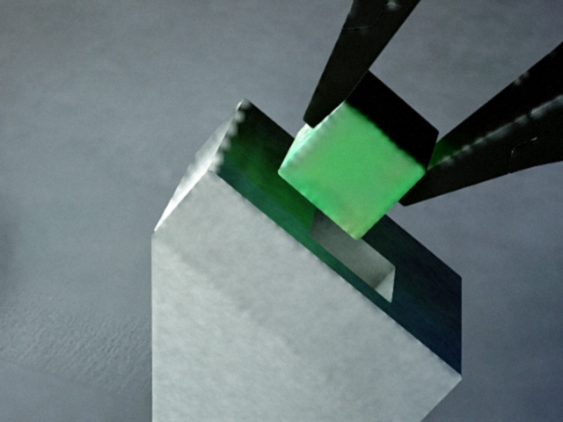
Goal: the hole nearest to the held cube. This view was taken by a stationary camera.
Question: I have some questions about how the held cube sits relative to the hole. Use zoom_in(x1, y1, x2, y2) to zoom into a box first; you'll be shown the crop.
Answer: zoom_in(170, 60, 470, 360)
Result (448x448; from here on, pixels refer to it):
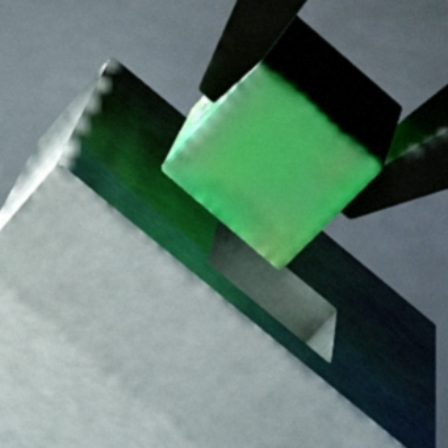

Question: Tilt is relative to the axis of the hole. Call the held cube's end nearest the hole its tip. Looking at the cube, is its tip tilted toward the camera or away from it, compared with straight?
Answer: away

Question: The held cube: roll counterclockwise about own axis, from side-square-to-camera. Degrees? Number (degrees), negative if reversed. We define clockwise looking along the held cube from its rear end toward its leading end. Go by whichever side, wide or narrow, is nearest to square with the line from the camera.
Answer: 9

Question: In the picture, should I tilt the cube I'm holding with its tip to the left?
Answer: No

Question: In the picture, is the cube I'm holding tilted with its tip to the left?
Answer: Yes

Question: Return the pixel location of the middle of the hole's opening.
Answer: [274, 286]

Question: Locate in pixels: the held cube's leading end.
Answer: [233, 189]

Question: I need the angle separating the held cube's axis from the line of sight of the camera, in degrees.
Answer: 65

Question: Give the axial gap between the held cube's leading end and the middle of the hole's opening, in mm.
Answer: 9.2

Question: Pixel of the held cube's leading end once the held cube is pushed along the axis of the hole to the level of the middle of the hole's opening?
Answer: [200, 226]

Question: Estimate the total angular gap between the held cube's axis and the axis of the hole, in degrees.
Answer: 9
